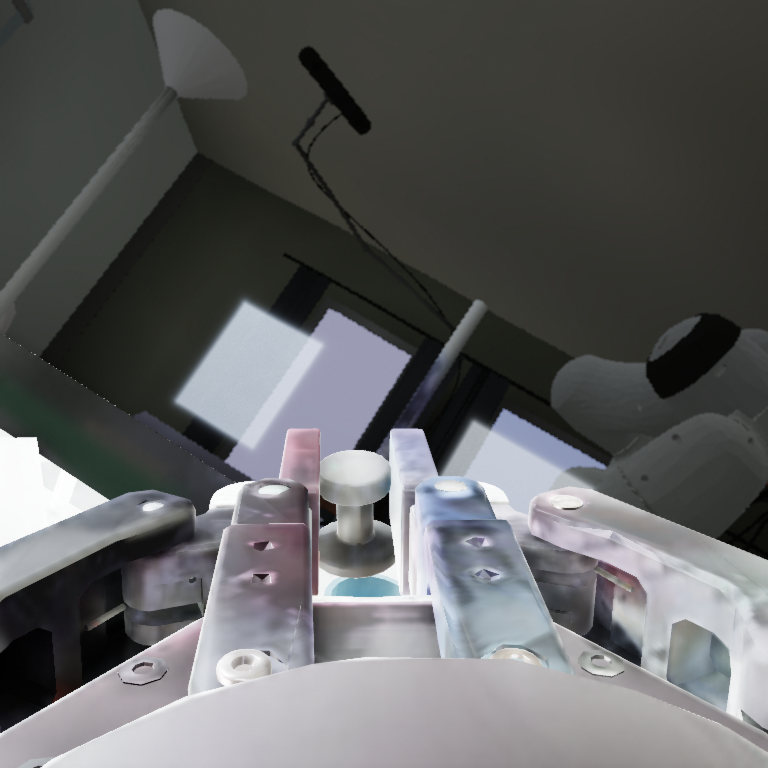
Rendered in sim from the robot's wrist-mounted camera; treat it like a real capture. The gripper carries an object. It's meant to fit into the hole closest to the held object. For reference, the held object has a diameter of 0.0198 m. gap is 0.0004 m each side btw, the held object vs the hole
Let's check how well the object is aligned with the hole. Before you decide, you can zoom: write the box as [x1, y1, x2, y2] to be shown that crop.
[170, 410, 490, 730]
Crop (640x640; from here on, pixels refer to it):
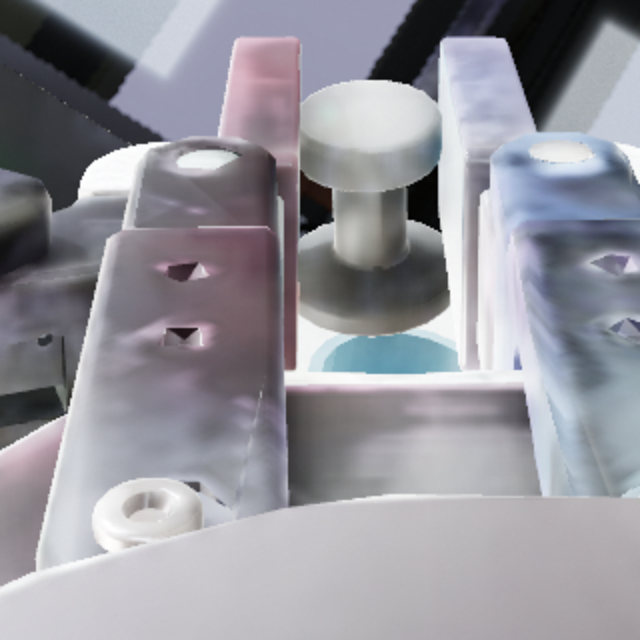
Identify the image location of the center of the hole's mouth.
(407, 387)
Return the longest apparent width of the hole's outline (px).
175
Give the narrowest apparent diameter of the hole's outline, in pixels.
109
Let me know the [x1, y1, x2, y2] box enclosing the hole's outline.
[321, 333, 493, 447]
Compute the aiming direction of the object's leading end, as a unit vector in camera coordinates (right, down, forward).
[0.01, 0.92, 0.39]
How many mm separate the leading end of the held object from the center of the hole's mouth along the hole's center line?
15.7 mm
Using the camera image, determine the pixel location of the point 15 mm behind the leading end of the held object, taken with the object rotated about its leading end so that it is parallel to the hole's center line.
(396, 171)
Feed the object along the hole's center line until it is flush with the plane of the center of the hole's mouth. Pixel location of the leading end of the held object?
(348, 398)
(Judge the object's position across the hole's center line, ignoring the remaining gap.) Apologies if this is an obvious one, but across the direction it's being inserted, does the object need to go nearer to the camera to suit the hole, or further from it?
further
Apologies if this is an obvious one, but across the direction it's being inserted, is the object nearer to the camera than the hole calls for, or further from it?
nearer
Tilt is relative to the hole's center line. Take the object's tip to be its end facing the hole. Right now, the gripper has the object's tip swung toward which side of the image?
Right
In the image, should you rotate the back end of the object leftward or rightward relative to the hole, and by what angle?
Rightward, 11°
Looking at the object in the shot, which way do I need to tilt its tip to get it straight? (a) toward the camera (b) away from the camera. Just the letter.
a
